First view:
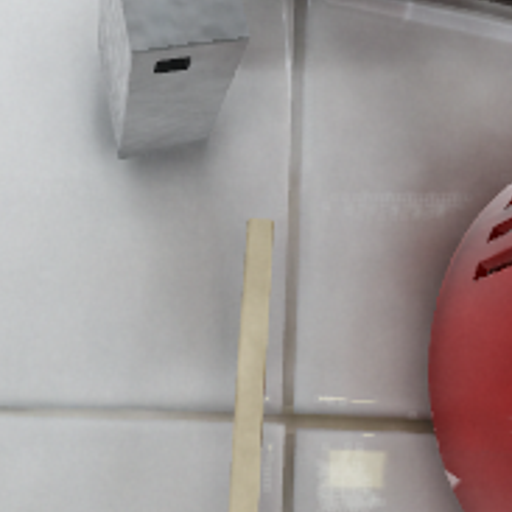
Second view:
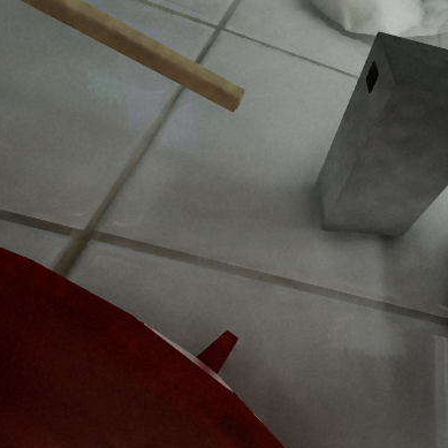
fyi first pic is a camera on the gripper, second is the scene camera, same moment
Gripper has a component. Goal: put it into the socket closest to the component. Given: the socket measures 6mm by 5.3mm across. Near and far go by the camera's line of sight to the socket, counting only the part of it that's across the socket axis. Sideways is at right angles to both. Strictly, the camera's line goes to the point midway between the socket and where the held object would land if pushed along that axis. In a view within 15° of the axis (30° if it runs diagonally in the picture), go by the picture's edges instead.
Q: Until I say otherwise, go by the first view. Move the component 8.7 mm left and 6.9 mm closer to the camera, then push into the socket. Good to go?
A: Not yet. Tilt the component's back end 14° right and 14° farther from the camera, pivoting on its leading end. Roll it 10° clockwise, as seen from its back end. Then make that move, and guide it straight in.
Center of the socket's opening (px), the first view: (172, 65)
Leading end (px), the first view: (260, 223)
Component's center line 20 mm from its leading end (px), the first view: (253, 337)
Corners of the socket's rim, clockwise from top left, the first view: (156, 61), (192, 56), (188, 69), (153, 74)
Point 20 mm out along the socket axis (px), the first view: (195, 175)
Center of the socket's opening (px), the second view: (372, 77)
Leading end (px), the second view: (239, 101)
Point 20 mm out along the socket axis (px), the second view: (284, 58)
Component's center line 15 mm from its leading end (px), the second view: (163, 60)
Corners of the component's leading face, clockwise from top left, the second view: (245, 88), (239, 104), (233, 114), (239, 97)
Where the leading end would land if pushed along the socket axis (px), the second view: (371, 124)
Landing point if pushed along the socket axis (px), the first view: (227, 69)
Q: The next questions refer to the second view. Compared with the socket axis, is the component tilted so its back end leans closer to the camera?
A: No
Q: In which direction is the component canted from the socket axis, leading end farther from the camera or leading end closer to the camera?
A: Closer
